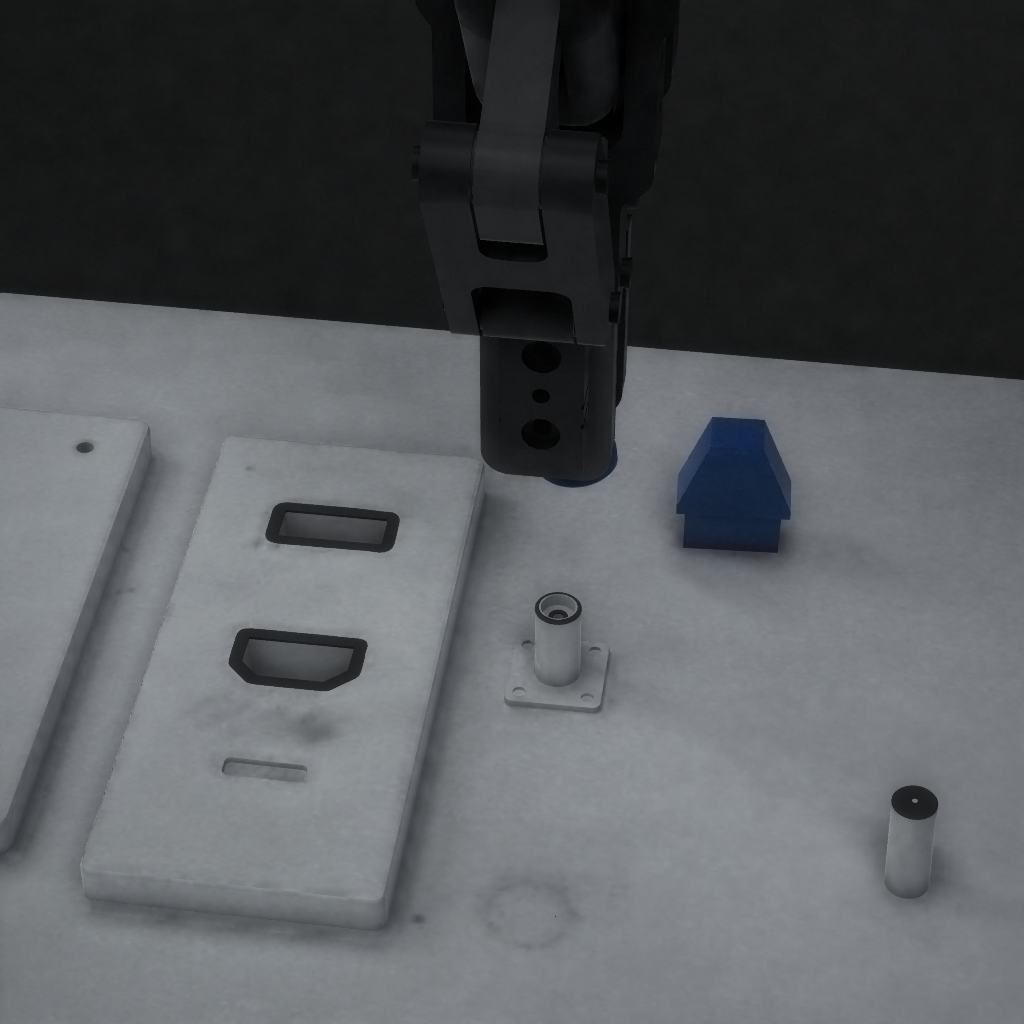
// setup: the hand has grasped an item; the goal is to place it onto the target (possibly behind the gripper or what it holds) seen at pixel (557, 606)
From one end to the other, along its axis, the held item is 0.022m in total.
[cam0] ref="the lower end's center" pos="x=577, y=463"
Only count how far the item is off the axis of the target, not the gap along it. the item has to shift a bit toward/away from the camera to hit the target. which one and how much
toward, 8.1 mm
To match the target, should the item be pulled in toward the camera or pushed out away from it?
Pulled in
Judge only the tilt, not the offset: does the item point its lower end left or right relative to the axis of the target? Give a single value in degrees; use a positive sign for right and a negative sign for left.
8
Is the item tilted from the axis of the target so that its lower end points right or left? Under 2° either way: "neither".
Right
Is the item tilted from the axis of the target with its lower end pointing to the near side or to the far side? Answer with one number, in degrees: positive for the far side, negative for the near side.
-1
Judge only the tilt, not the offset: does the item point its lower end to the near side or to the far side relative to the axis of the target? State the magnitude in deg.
Near side, 1°
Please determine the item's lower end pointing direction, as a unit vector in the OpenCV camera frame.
[0.12, 0.77, 0.62]
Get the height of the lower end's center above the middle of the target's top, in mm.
25.9 mm
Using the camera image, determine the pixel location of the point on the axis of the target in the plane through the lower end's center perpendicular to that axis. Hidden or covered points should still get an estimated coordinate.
x=560, y=492
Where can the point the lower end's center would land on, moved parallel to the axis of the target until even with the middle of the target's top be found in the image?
x=573, y=576
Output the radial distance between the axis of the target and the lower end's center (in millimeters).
8.5 mm
